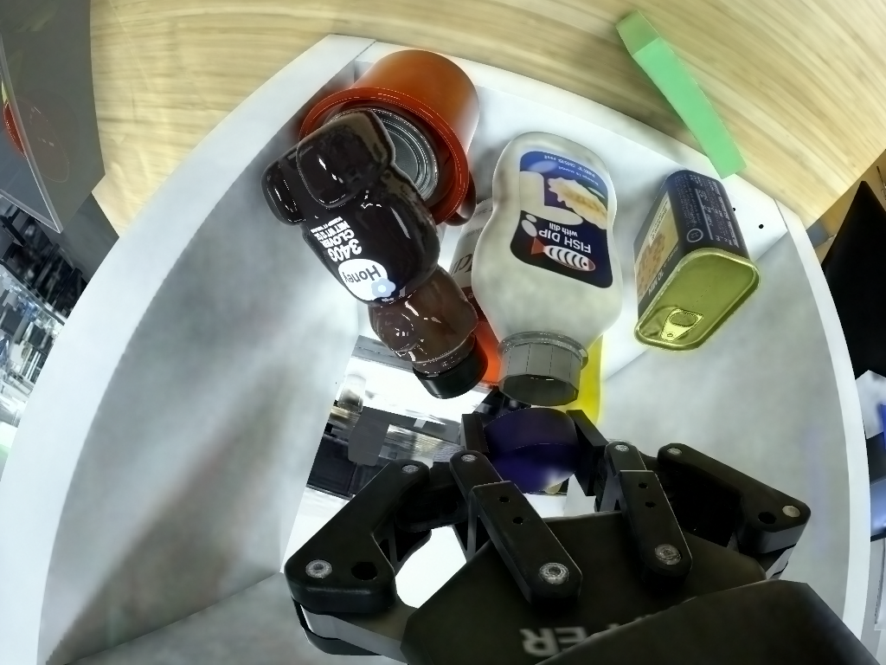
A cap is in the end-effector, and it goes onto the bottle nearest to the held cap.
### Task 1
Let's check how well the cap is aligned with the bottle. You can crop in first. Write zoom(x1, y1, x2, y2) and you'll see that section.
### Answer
zoom(430, 300, 620, 490)
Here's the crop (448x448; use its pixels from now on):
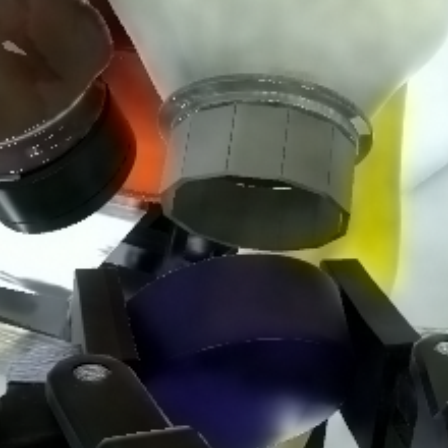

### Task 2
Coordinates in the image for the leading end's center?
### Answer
[226, 322]

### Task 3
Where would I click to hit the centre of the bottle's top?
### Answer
[253, 215]

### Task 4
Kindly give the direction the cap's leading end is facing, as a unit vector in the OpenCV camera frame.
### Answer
[0.00, -0.65, 0.76]

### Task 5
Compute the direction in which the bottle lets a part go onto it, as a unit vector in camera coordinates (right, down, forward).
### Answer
[0.23, -0.85, 0.48]

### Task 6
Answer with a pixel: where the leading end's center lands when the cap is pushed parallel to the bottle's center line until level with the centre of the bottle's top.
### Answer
[242, 220]

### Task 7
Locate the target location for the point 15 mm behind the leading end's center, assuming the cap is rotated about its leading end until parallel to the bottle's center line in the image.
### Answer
[211, 405]

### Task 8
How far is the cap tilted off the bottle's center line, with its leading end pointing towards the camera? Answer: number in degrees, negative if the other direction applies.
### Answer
-19

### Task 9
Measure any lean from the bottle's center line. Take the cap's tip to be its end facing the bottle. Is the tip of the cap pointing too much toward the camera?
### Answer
No

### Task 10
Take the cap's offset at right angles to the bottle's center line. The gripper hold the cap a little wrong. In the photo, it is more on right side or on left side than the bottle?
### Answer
Left side

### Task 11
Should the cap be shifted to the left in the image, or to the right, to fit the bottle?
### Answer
It should be shifted to the right.

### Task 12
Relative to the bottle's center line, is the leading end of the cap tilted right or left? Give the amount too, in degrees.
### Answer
Left, 16 deg

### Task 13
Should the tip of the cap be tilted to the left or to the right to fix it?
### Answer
The tip should be tilted to the right.

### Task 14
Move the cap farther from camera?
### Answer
No

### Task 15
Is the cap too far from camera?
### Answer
Yes
